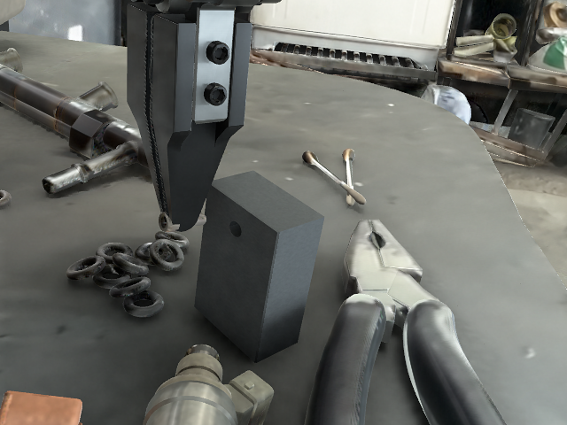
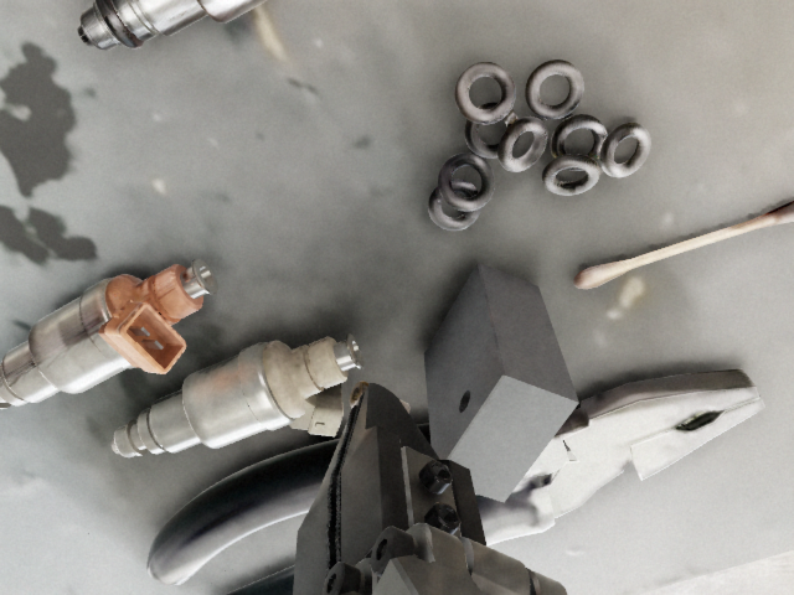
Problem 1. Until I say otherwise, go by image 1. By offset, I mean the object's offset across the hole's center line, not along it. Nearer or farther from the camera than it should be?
nearer

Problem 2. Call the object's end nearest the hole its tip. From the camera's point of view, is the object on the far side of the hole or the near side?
The near side

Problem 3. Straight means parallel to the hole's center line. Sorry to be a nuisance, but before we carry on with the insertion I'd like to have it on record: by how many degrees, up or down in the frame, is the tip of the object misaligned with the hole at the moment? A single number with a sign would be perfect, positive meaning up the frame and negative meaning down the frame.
-10°

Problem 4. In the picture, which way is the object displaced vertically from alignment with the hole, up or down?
Up
